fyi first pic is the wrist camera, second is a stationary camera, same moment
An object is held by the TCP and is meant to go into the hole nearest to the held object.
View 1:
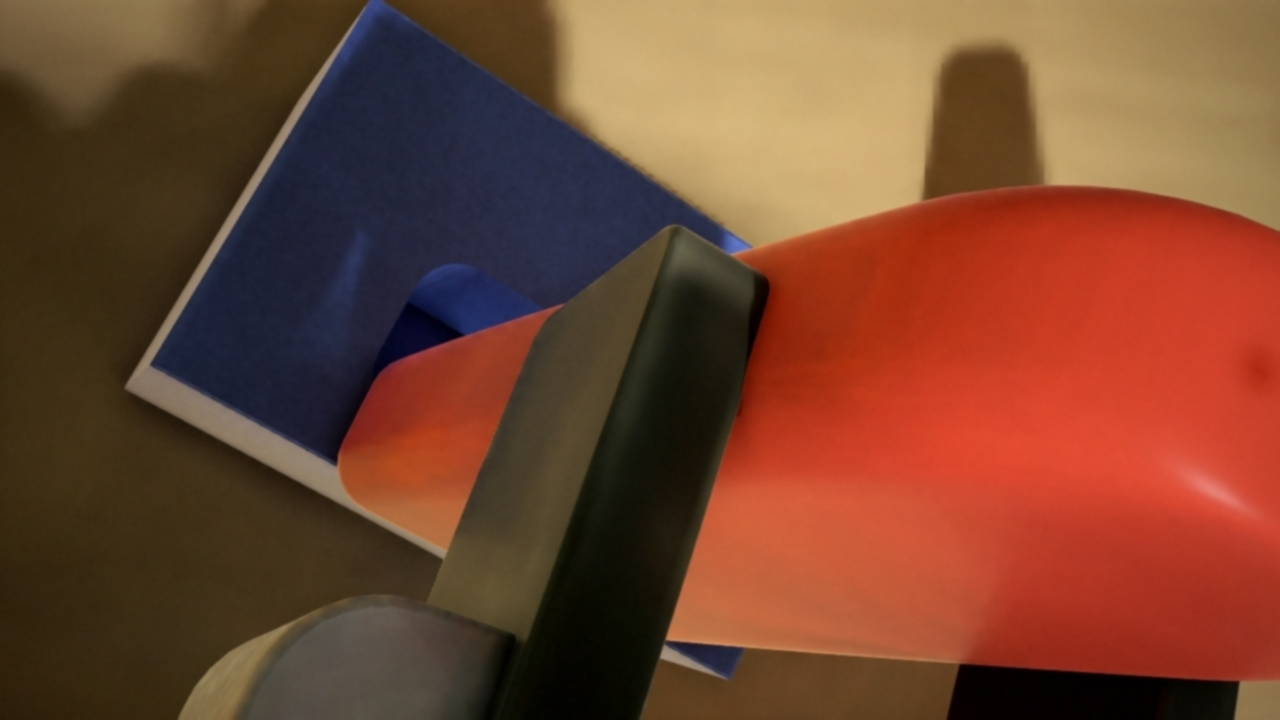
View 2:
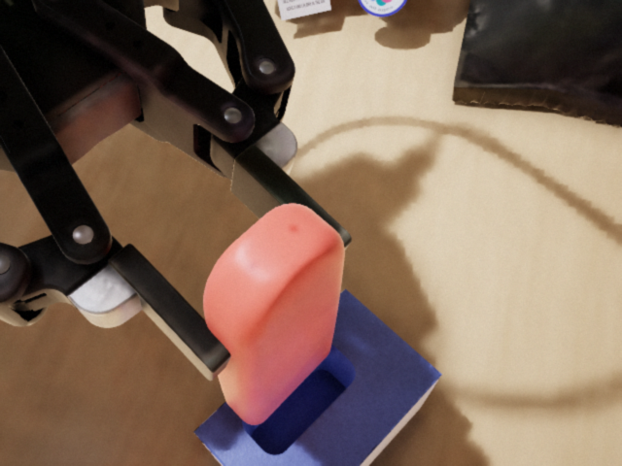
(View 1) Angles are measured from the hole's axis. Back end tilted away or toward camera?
away
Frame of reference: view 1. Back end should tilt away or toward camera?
toward
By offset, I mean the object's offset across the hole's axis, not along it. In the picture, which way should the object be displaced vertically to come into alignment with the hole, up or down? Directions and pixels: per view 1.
Up
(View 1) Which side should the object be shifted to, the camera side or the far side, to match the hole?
The far side, 6.0 mm.
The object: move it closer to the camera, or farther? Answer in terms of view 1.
Farther
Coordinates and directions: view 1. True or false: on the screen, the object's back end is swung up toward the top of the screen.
True
